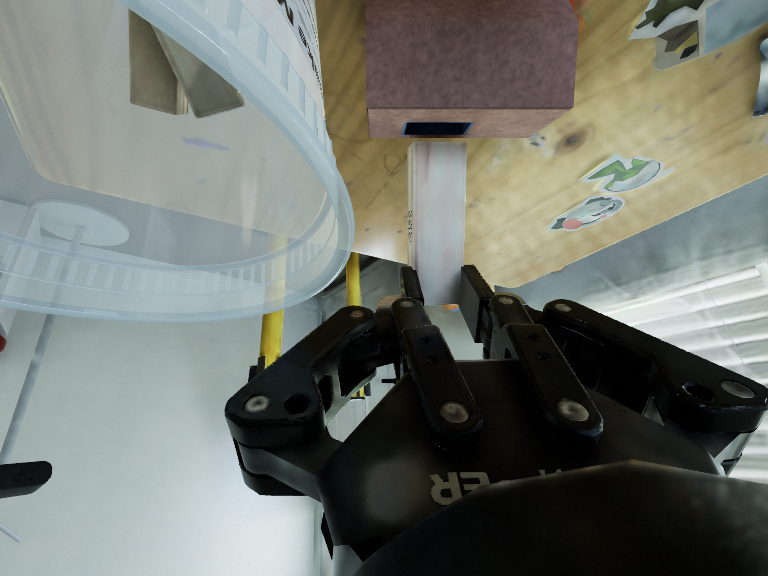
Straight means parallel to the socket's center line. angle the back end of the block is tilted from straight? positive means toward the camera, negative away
-3°
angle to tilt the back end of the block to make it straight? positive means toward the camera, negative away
+3°
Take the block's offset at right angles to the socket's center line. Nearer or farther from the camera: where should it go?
nearer
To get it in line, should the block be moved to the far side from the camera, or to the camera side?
To the camera side, 12.0 mm.
